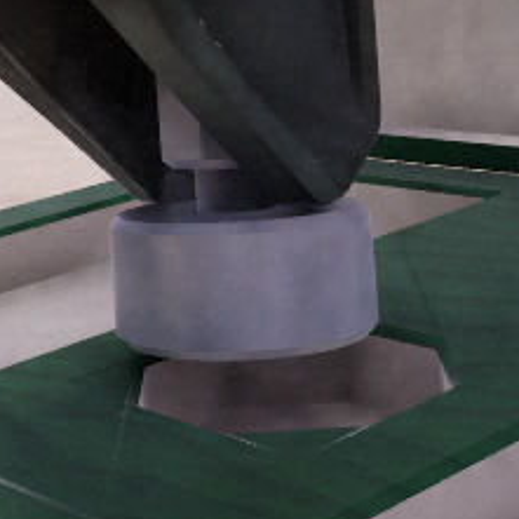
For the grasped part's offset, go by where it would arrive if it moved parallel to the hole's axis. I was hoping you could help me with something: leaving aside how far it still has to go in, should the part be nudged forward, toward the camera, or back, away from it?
forward
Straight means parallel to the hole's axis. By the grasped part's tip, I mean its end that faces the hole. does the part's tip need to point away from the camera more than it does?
yes
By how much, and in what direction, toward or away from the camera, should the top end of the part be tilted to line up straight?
7° toward the camera
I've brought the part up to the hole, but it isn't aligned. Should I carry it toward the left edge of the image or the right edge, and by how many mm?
The right edge, 3.8 mm
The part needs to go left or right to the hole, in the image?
Right
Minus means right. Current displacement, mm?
3.8 mm
